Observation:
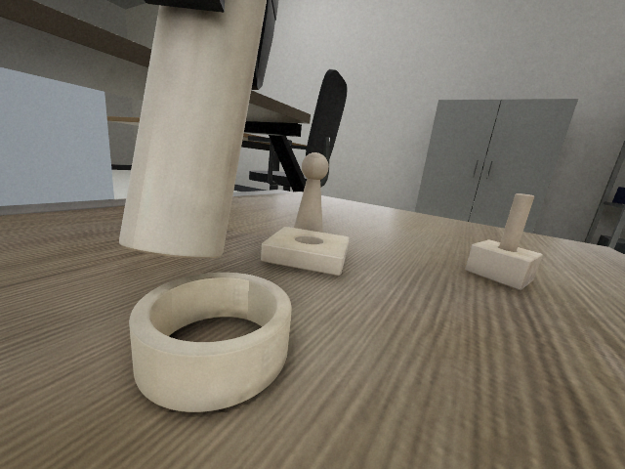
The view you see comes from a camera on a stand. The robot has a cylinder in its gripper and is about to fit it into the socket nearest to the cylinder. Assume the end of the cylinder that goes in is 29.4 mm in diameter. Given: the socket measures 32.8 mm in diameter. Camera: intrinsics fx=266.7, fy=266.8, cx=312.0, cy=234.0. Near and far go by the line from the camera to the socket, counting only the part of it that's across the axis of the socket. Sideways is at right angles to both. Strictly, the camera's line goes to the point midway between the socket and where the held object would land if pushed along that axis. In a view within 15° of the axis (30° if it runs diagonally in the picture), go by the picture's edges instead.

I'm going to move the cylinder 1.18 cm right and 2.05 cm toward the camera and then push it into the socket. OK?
No. Swing the cylinder's rear end 10° left and 12° toward the camera, pivoting on its leading end. Then make that move, and push it straight in.

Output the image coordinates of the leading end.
(174, 250)

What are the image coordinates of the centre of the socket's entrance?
(218, 302)

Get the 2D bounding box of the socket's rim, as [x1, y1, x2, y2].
[149, 276, 276, 340]

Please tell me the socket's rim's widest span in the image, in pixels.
128

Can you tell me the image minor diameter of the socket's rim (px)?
63

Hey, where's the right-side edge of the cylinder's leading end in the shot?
(222, 255)

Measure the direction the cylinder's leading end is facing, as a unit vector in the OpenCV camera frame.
[-0.17, 0.99, 0.01]

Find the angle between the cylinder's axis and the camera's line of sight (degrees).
82

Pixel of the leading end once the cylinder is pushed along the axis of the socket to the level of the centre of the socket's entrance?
(175, 274)

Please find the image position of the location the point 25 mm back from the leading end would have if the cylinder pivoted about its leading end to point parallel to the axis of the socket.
(171, 170)
